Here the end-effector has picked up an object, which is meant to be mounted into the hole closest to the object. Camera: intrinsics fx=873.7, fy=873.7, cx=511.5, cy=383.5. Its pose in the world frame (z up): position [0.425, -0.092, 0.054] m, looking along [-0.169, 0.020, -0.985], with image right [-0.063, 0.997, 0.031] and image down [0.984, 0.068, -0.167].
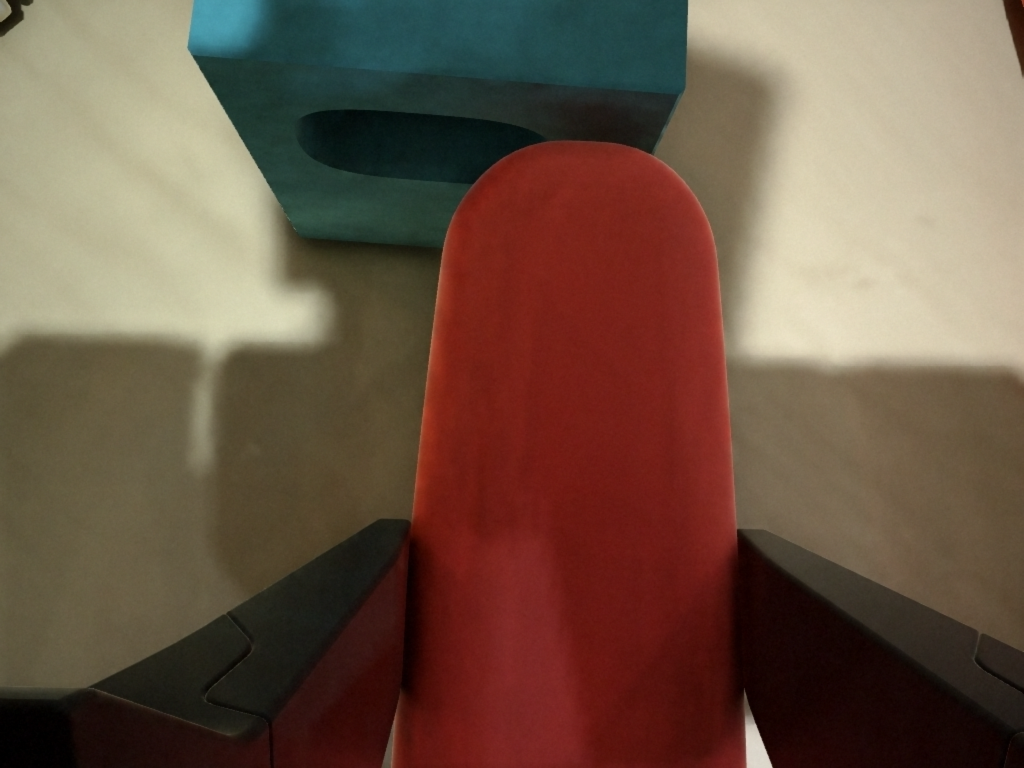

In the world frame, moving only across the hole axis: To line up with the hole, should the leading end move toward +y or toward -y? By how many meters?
-y, 0.021 m
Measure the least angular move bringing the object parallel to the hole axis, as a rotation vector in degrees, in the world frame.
[0, -3, -2]
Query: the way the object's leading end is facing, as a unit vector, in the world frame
[-1.00, -0.03, 0.05]
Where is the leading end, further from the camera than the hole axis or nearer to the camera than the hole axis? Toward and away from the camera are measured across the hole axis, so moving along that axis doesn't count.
nearer
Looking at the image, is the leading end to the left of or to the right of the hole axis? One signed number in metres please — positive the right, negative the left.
0.021
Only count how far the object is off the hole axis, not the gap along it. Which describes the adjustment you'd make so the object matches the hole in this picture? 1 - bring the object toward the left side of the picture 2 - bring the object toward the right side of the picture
1
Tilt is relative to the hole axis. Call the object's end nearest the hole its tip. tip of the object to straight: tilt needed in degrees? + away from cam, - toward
+3°
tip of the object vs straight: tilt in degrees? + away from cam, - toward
-3°
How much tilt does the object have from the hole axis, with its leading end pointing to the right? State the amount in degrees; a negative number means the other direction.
-2
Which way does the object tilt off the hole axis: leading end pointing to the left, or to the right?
left
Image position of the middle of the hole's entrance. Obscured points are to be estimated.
(425, 150)
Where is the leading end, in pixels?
(580, 153)
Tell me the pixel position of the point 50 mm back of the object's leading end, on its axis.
(572, 544)
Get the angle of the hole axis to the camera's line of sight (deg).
66°
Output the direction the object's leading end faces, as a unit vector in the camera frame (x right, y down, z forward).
[0.03, -0.99, 0.12]
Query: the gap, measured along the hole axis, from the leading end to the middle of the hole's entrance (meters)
0.003 m
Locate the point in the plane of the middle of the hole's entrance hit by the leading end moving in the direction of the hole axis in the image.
(581, 128)
